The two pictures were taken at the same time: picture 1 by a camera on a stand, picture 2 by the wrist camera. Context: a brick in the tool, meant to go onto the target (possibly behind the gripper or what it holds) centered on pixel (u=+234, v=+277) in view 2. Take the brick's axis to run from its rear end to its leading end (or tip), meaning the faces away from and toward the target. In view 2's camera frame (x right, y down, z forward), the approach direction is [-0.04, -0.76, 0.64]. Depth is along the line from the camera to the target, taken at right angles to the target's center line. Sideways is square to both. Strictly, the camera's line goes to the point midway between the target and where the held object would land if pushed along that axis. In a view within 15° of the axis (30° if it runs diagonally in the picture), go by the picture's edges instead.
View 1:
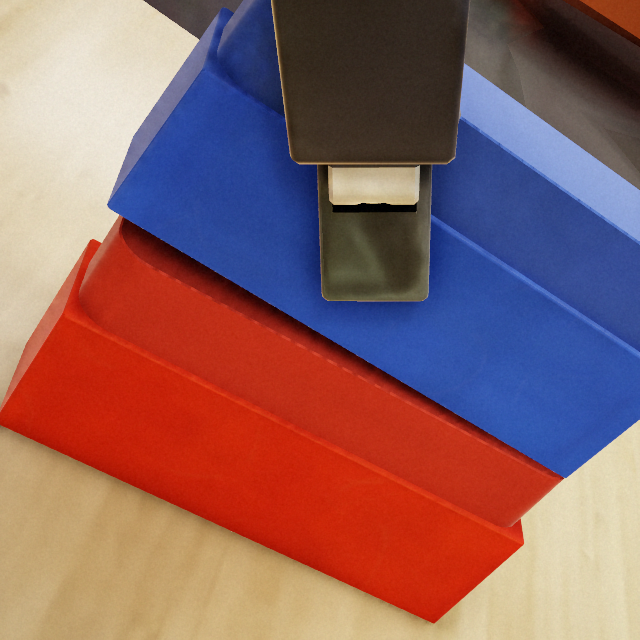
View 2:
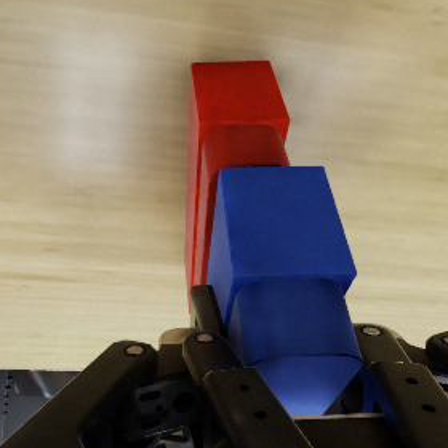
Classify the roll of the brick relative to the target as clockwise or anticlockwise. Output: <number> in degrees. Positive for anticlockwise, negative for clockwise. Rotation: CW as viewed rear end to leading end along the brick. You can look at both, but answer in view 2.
0

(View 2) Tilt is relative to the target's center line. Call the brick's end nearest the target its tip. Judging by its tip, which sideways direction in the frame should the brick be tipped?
Left

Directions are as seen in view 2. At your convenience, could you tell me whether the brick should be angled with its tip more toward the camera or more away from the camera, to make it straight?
Away

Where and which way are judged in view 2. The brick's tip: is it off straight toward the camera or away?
Toward, by 2°.

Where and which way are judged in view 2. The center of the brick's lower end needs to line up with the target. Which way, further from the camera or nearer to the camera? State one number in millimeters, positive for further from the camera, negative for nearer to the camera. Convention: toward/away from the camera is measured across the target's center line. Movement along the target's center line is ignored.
3.0

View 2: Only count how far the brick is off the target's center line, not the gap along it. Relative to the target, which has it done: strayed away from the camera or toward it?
toward
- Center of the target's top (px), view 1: (361, 339)
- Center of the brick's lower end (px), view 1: (356, 312)
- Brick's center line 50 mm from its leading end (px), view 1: (499, 161)
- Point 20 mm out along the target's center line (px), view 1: (411, 280)
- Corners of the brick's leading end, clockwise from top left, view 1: (133, 134), (552, 394), (567, 480), (105, 207)
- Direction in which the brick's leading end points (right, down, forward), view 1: [-0.58, 0.63, 0.52]
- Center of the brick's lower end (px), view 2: (245, 279)
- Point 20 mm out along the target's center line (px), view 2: (241, 320)
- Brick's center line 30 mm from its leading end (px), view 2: (255, 350)
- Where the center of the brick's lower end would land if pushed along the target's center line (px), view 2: (243, 272)
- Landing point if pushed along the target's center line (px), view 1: (348, 323)
